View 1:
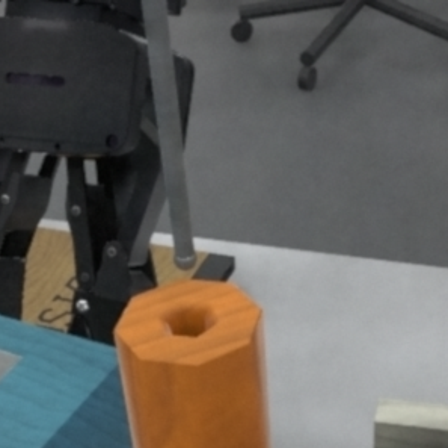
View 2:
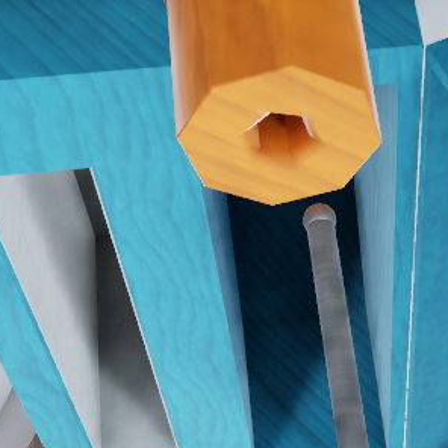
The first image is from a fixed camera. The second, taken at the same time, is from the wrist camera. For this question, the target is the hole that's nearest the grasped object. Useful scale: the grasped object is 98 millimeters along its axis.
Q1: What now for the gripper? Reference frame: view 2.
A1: Move the grasped object 0.0031 m left and 0.0026 m away from the camera. Then guide it straight in.
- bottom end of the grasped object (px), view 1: (186, 268)
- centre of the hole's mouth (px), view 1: (188, 318)
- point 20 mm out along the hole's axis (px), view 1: (175, 208)
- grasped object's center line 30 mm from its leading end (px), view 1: (163, 76)
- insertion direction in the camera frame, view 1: [0.11, 0.78, 0.61]
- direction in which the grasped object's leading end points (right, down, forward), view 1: [0.12, 0.78, 0.62]
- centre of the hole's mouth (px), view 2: (281, 141)
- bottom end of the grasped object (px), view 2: (317, 207)
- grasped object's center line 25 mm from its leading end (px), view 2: (347, 405)
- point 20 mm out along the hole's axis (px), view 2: (299, 284)
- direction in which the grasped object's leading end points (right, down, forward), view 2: [-0.15, -0.88, 0.45]
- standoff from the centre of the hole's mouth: 0.0119 m
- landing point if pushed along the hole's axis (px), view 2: (306, 123)
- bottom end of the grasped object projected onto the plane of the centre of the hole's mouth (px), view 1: (193, 333)
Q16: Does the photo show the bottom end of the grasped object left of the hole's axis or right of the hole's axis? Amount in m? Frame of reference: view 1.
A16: right, 0.0006 m
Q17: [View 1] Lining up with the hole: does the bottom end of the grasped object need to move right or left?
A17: left
